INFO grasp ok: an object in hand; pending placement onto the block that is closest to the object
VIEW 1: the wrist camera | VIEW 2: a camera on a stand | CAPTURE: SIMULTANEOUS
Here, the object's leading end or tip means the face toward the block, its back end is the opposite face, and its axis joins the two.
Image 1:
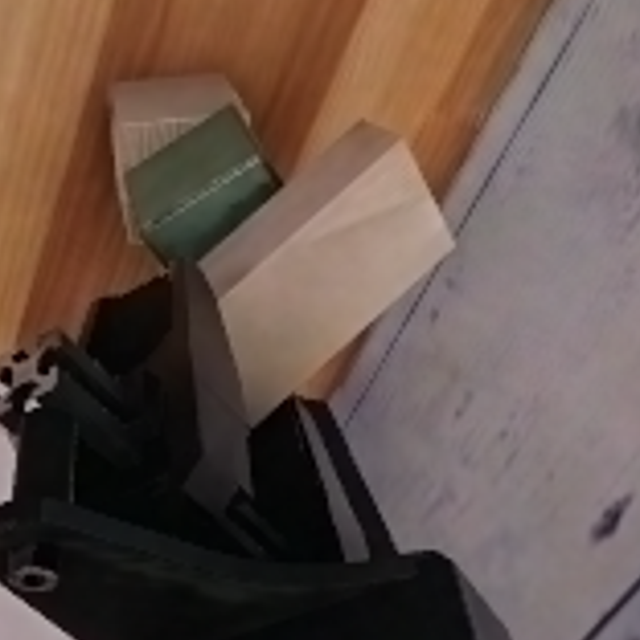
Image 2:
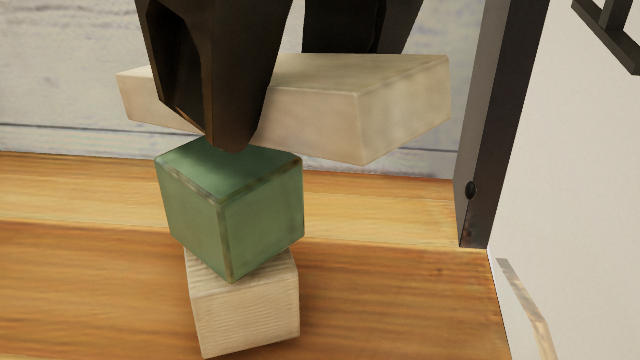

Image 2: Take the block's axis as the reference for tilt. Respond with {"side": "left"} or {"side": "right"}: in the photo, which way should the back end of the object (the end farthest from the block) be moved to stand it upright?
{"side": "right"}
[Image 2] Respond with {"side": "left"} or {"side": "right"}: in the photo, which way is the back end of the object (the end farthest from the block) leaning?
{"side": "left"}
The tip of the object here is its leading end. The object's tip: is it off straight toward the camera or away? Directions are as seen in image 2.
Toward, by 14.5°.
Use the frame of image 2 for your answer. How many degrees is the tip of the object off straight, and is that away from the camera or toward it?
14.5°, toward the camera
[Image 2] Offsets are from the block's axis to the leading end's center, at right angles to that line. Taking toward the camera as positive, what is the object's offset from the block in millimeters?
4 mm
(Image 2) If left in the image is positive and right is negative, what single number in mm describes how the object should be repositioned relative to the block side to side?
+10 mm
